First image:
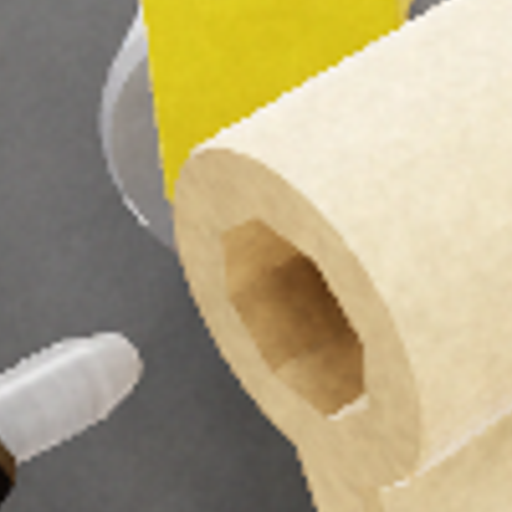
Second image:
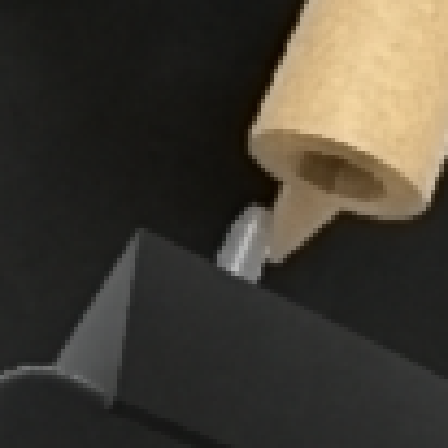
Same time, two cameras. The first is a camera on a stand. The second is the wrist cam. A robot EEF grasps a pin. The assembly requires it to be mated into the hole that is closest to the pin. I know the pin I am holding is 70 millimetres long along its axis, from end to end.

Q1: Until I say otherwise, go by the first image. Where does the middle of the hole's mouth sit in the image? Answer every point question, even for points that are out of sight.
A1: (293, 319)
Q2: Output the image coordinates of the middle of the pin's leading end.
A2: (128, 356)
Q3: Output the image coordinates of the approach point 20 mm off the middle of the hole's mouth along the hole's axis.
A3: (61, 465)
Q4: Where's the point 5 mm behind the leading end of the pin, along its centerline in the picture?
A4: (69, 387)
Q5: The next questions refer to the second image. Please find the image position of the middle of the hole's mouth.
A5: (336, 176)
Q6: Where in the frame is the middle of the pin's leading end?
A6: (261, 211)
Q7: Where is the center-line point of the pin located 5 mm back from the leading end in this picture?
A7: (248, 241)
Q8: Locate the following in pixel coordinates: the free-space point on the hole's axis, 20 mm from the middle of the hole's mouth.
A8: (286, 301)
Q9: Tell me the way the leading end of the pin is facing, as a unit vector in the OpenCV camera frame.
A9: [0.35, -0.92, 0.19]
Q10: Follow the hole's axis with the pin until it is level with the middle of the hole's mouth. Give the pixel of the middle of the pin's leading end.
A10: (283, 156)
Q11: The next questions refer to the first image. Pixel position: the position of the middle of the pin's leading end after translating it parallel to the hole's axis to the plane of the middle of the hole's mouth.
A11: (227, 294)
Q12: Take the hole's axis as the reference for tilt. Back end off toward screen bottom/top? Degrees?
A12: Toward screen top, 4°
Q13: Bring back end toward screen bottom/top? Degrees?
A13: Toward screen bottom, 4°
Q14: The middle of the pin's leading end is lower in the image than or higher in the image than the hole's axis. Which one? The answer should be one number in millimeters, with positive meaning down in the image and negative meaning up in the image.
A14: -3.9
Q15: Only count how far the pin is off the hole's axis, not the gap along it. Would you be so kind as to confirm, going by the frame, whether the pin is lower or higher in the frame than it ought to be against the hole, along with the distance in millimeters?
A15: Higher, 3.9 mm
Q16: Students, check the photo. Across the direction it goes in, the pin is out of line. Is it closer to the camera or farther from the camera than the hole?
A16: Farther
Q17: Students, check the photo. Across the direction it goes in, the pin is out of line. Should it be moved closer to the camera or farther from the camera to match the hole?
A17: Closer
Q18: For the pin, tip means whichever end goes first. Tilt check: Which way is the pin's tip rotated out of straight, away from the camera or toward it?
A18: The tip is rotated 2° away from the camera.
